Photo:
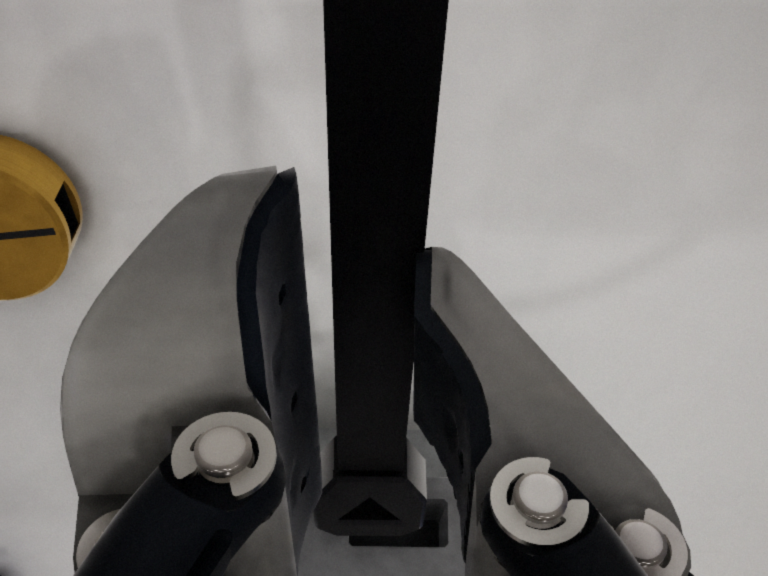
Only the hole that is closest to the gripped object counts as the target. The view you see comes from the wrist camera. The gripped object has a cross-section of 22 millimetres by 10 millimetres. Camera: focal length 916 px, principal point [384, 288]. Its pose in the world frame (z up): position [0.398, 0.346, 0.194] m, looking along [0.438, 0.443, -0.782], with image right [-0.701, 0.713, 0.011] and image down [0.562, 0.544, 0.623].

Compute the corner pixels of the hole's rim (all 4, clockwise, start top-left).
[349, 497], [447, 499], [448, 547], [348, 545]
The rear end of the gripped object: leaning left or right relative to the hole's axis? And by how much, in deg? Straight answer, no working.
0°
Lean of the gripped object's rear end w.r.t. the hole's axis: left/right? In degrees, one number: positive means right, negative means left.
0
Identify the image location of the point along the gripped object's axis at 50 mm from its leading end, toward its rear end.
[372, 392]
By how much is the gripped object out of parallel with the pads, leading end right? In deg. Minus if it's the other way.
-1
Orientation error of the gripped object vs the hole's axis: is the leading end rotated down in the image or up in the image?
Down
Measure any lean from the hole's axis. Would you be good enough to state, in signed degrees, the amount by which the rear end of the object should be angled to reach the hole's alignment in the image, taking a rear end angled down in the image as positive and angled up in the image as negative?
+11°
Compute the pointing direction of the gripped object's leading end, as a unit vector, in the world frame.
[0.71, 0.66, -0.25]
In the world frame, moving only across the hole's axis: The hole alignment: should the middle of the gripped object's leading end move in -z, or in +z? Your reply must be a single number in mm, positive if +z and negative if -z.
-2.7
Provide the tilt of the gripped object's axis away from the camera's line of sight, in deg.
23°
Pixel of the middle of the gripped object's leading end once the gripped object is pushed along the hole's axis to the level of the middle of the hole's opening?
[366, 534]
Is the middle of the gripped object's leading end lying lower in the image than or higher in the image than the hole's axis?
Lower
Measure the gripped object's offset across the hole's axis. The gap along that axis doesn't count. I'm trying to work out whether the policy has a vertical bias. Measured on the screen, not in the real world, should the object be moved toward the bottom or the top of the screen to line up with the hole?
Top
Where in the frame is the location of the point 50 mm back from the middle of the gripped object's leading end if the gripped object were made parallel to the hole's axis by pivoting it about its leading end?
[374, 448]
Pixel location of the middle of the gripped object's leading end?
[368, 514]
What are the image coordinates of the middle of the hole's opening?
[398, 522]
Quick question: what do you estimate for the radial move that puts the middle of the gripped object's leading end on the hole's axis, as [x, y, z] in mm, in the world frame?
[-5.9, 4.5, -2.7]
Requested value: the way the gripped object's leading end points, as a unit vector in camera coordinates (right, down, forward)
[-0.03, 0.60, 0.80]
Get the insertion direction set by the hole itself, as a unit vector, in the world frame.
[0.66, 0.61, -0.43]
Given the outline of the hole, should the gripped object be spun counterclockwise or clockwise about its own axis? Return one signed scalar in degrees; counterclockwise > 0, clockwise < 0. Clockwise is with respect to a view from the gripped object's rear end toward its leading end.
-1
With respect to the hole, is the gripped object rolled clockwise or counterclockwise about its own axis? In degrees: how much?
Counterclockwise, 1°
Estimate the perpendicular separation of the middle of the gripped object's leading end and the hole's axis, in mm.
7.9 mm
